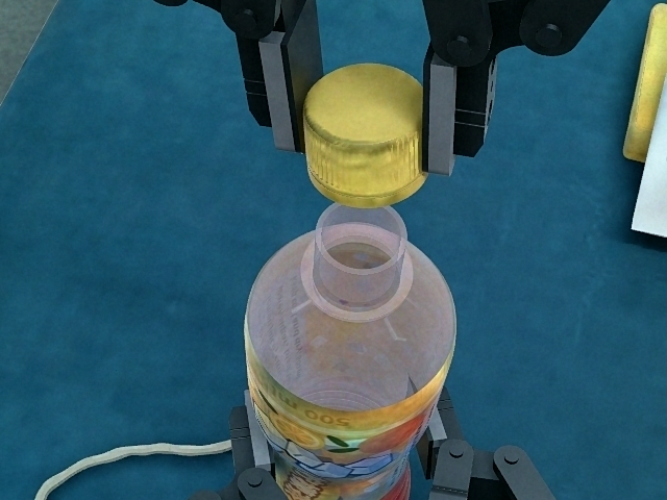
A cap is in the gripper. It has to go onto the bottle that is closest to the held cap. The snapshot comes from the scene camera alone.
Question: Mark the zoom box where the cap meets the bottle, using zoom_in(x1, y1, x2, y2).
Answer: zoom_in(210, 60, 530, 380)
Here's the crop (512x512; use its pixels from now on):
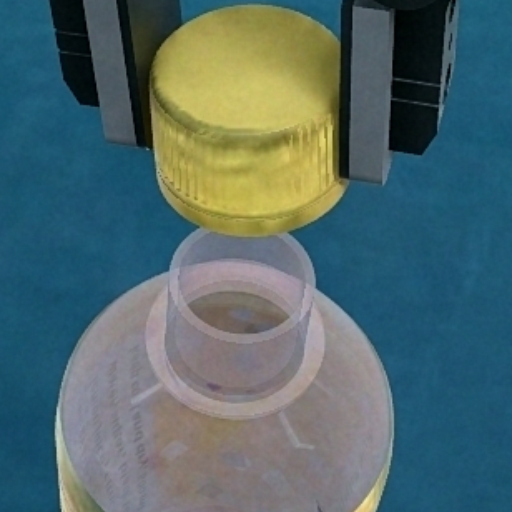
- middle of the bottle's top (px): [242, 278]
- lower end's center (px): [254, 163]
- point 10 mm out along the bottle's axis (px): [246, 247]
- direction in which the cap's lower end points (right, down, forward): [0.06, 0.64, 0.76]
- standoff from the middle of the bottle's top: 34 mm
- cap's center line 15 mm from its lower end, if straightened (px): [262, 105]

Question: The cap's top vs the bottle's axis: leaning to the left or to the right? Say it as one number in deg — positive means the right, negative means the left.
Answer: -8

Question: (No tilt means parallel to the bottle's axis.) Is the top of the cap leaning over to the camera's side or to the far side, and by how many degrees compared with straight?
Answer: To the far side, 8 degrees.

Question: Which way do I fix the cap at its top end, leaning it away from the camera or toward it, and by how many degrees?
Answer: Toward the camera, 8°
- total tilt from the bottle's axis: 11°
